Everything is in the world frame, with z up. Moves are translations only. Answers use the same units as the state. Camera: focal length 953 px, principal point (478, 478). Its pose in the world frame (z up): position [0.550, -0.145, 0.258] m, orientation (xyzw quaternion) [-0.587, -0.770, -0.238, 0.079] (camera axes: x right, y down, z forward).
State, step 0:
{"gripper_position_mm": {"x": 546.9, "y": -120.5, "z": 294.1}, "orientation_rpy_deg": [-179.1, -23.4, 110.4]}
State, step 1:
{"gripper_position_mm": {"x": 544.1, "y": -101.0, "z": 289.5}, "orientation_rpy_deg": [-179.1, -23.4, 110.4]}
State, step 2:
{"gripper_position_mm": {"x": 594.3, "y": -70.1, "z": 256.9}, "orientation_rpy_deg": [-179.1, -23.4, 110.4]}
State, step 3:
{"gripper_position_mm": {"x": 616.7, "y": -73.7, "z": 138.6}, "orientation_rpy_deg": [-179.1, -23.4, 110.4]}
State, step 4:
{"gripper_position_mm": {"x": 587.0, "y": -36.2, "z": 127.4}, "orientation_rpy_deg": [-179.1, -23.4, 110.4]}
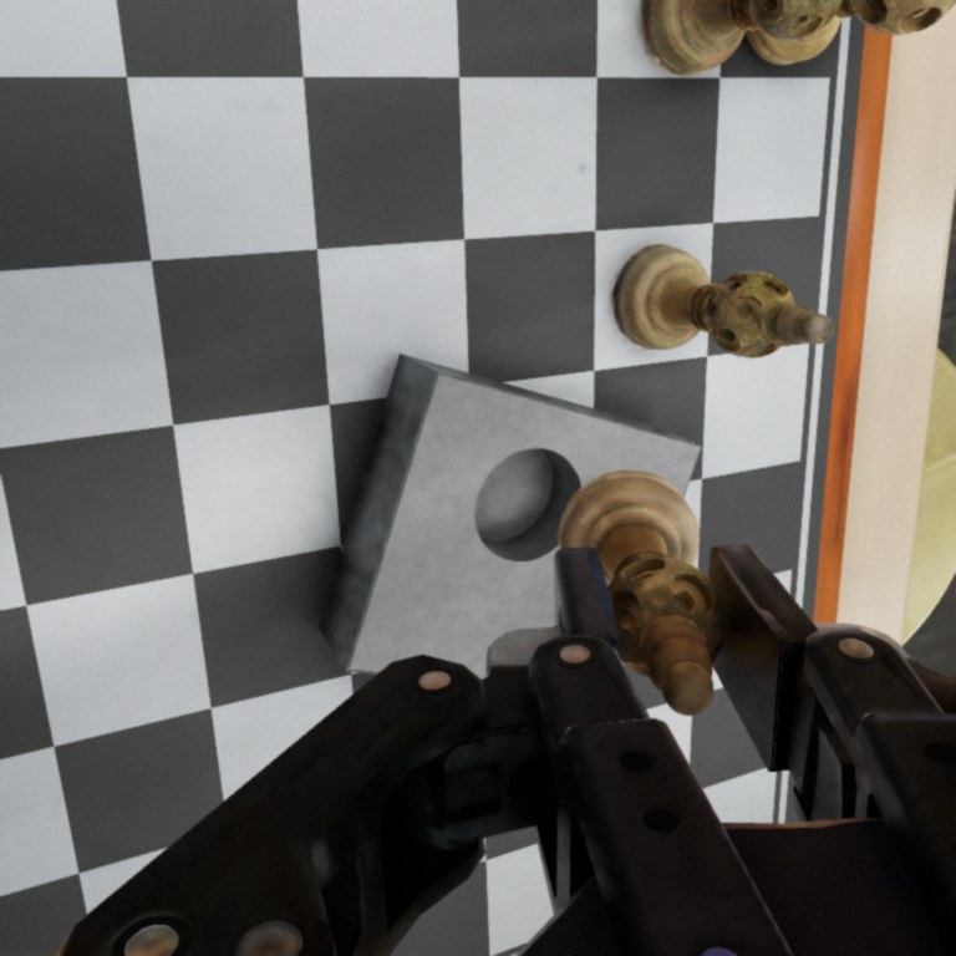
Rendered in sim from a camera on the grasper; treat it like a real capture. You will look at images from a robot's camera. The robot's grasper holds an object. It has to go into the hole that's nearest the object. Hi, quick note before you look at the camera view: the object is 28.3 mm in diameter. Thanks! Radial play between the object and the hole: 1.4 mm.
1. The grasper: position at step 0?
{"x": 546.9, "y": -120.5, "z": 294.1}
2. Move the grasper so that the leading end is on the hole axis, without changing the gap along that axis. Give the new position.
{"x": 595.9, "y": -30.4, "z": 127.4}
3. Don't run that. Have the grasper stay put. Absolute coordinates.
{"x": 587.0, "y": -36.2, "z": 127.4}
